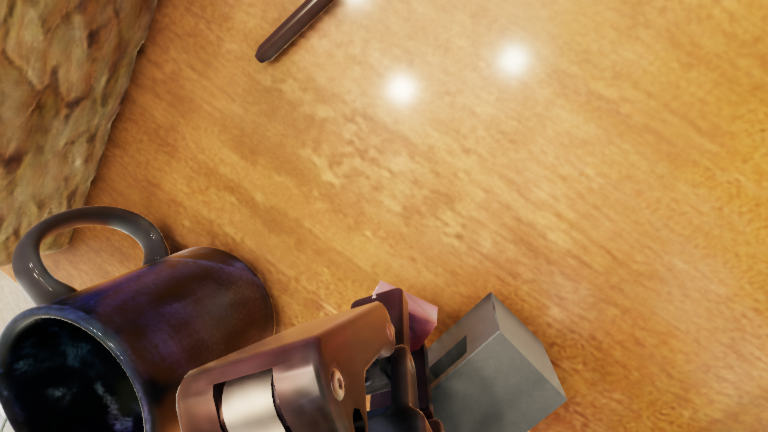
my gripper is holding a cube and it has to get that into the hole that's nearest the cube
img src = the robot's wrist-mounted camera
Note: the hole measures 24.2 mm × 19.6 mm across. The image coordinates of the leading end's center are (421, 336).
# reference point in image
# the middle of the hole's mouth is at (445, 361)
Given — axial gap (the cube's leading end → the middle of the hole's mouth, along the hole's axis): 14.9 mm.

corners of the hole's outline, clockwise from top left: (427, 369), (466, 334), (466, 352), (423, 390)
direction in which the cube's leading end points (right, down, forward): [0.84, 0.54, -0.02]
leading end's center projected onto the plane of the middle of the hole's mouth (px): (447, 363)

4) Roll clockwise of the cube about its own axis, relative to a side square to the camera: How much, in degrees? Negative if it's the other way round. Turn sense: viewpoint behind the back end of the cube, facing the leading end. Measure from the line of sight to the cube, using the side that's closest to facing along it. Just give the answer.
23

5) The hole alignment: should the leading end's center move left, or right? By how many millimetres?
left, 0.1 mm

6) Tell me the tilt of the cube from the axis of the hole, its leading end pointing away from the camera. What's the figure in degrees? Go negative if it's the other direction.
0

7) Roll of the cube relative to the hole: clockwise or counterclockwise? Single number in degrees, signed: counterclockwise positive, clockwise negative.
-2

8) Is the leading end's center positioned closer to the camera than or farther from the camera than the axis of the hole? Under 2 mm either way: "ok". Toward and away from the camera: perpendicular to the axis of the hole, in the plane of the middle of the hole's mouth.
closer

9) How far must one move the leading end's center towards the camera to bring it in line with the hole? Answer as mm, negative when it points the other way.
-3.4
